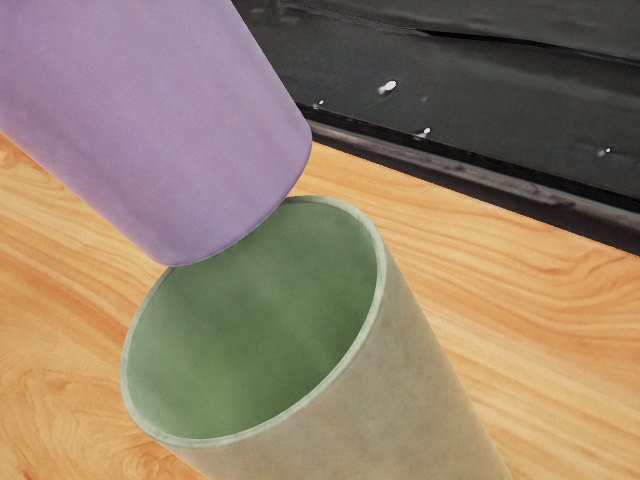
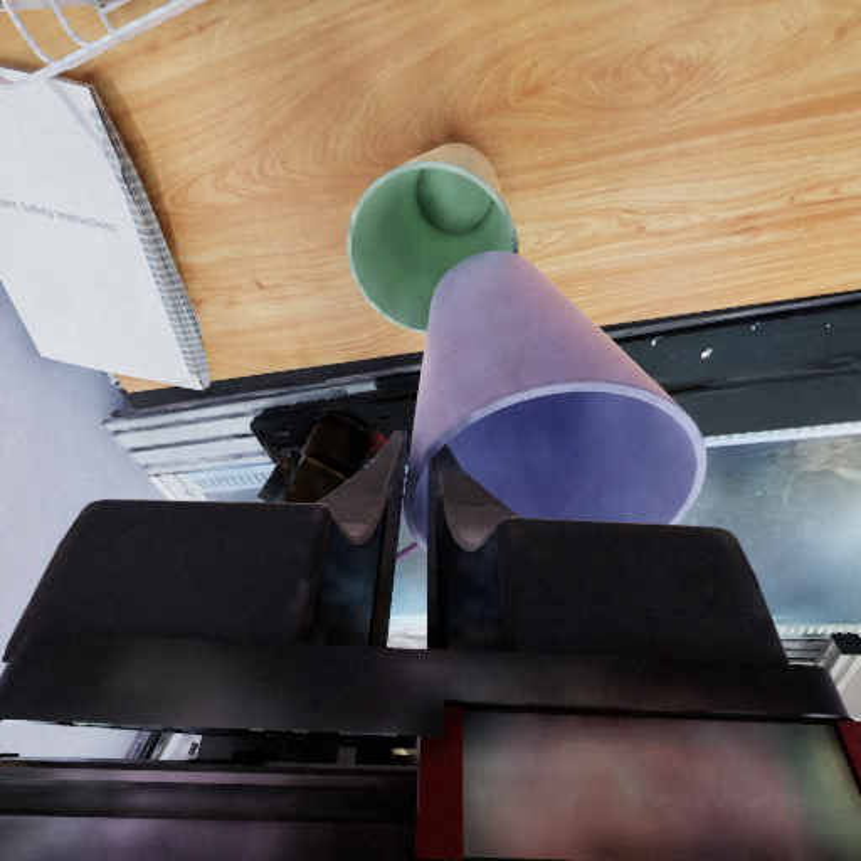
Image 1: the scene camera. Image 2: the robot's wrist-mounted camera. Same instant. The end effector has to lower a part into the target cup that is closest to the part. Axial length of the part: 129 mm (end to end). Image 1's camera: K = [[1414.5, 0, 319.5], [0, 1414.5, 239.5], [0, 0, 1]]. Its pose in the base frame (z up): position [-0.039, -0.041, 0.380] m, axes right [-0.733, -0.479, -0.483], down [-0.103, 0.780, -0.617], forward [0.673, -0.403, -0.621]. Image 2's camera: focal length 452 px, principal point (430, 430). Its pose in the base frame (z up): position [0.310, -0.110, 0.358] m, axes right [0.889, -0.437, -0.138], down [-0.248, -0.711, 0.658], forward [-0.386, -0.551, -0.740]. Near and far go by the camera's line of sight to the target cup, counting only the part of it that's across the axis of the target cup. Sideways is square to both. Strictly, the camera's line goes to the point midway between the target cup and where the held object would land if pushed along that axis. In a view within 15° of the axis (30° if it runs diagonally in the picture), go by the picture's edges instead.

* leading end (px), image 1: (231, 193)
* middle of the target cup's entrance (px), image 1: (247, 313)
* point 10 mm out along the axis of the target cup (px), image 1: (229, 292)
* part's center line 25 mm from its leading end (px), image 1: (179, 133)
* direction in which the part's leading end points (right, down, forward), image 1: [0.57, 0.67, 0.47]
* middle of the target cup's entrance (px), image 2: (430, 259)
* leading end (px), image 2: (489, 310)
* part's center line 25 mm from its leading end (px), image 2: (496, 333)
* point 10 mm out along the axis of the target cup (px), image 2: (427, 266)
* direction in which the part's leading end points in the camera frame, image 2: [-0.04, -0.65, 0.76]
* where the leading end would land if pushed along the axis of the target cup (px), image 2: (490, 299)
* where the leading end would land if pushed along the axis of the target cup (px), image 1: (253, 220)

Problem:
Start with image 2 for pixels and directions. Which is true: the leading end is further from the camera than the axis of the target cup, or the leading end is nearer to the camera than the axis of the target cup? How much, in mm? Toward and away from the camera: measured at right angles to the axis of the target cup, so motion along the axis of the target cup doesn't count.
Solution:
further, 14.3 mm

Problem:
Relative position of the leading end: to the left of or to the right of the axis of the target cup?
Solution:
right

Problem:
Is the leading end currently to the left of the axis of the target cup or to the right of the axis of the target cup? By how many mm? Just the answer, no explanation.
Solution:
right, 34.8 mm

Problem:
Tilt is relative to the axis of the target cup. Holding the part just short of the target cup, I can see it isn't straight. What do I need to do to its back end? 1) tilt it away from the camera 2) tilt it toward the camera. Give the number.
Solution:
1

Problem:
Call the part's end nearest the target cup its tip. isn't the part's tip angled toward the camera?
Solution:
no

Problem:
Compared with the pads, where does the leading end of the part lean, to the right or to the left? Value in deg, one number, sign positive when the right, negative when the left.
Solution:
-3

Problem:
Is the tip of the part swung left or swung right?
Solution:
It's swung left.

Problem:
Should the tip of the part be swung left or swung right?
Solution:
It should be swung right.
